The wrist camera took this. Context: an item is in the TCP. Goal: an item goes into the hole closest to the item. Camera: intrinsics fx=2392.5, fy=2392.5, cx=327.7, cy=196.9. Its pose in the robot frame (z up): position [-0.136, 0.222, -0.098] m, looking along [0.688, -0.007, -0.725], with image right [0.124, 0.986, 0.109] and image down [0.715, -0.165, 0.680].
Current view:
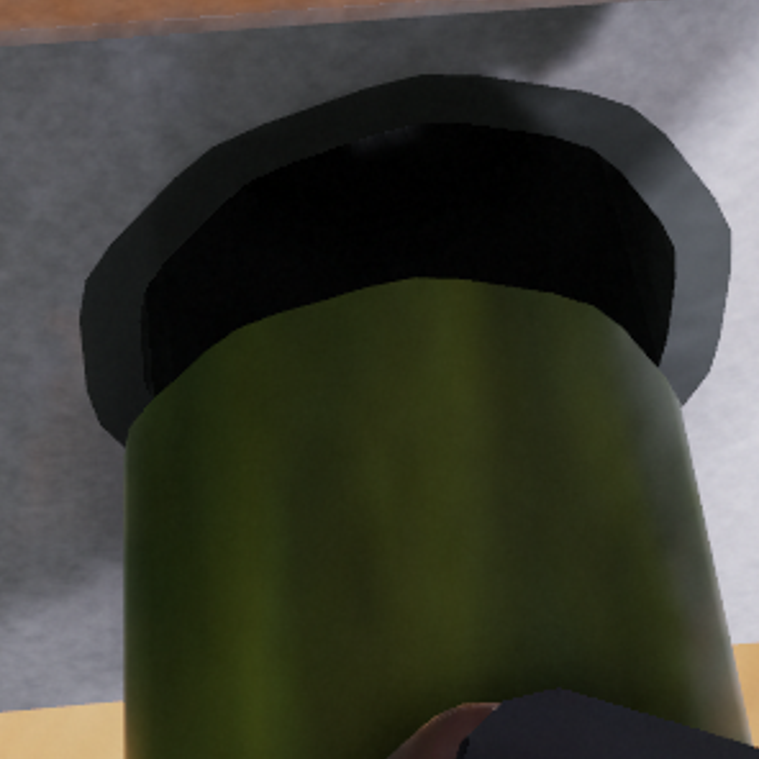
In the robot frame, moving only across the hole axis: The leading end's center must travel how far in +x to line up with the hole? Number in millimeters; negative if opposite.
0.2

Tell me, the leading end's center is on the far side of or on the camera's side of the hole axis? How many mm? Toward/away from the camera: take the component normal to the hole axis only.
camera's side, 0.2 mm

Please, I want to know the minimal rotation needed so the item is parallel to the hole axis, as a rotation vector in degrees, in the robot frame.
[-3, -1, 0]

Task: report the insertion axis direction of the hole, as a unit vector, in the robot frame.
[0.00, 0.00, -1.00]

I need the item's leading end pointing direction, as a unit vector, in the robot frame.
[-0.02, 0.05, -1.00]

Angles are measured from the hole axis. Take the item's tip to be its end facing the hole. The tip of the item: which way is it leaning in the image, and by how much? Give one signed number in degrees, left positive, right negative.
-3°

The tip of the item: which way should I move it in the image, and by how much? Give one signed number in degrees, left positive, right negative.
3°

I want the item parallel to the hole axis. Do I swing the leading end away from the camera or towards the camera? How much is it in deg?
away, 1°

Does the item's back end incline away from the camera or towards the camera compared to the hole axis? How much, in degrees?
away, 1°
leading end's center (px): (408, 471)
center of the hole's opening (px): (415, 328)
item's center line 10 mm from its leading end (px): (427, 644)
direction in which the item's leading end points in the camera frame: [-0.06, -0.71, 0.71]
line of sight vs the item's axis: 52°

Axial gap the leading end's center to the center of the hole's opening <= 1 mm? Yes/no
no
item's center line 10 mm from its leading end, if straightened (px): (438, 639)
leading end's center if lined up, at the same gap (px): (441, 468)
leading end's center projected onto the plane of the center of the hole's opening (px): (384, 331)
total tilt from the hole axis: 3°
